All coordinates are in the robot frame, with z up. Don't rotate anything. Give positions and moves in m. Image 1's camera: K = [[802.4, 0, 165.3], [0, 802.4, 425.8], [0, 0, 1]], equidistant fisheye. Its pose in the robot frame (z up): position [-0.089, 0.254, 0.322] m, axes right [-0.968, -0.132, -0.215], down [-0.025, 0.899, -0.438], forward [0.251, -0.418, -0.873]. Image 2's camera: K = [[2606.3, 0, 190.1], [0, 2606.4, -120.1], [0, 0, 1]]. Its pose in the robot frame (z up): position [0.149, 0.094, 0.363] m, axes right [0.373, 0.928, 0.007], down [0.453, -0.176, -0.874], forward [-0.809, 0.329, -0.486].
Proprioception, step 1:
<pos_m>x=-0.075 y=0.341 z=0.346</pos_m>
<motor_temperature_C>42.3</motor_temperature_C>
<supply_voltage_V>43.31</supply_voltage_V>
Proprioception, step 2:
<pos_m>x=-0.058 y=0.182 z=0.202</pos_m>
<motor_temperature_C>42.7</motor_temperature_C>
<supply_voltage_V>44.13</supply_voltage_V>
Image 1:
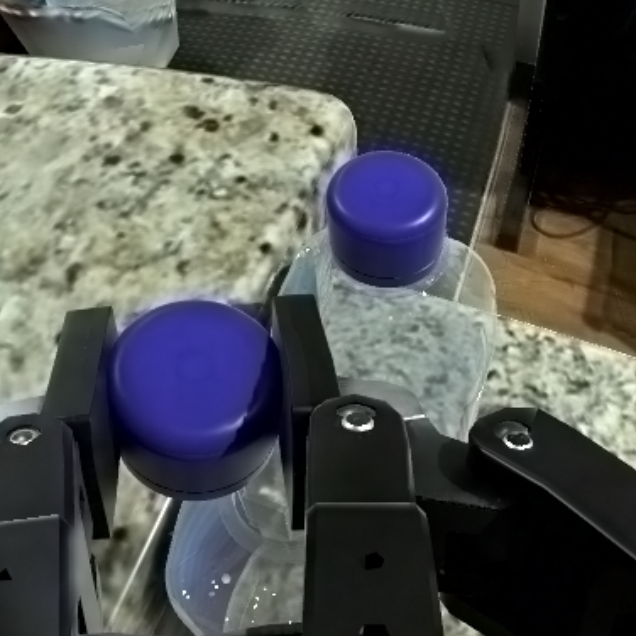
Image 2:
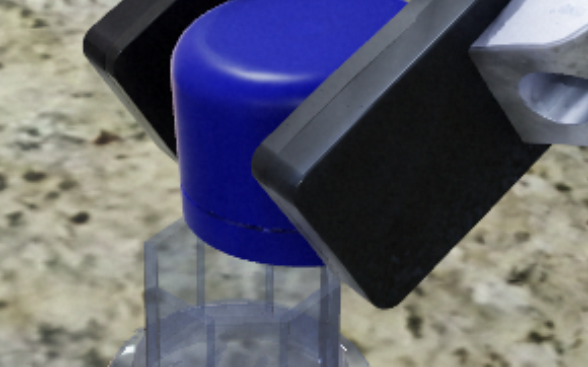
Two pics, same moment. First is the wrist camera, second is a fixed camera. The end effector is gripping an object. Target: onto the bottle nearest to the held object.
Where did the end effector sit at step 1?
x=-0.075 y=0.341 z=0.346
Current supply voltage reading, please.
44.13 V
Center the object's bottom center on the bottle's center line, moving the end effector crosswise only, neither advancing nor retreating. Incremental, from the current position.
x=-0.014 y=-0.002 z=0.000
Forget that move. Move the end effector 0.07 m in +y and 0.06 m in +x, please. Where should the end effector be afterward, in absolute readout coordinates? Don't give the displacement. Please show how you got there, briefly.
Now at x=-0.058 y=0.182 z=0.202
Move by x=0.060 y=0.070 z=0.000
x: -0.058 + 0.060 = 0.002
y: 0.182 + 0.070 = 0.252
z: 0.202 + 0.000 = 0.202
So: x=0.002 y=0.252 z=0.202
